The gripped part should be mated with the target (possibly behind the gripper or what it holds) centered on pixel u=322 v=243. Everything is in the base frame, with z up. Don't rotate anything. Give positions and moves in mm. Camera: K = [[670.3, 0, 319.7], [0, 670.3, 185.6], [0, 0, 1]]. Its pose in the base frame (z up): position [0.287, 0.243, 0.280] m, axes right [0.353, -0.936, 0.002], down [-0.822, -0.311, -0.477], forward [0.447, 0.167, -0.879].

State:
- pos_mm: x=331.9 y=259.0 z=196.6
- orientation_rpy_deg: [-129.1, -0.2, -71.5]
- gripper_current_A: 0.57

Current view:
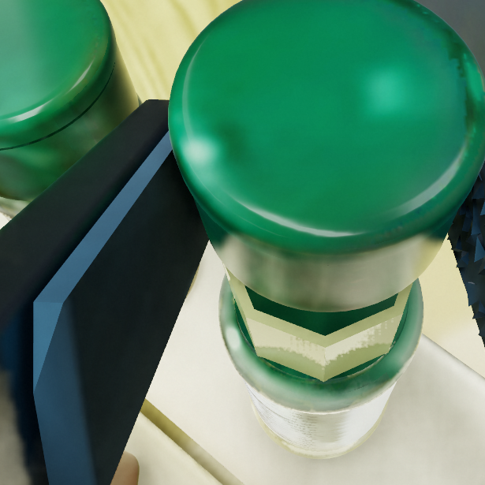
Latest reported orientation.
[-129.1, -0.2, -71.5]
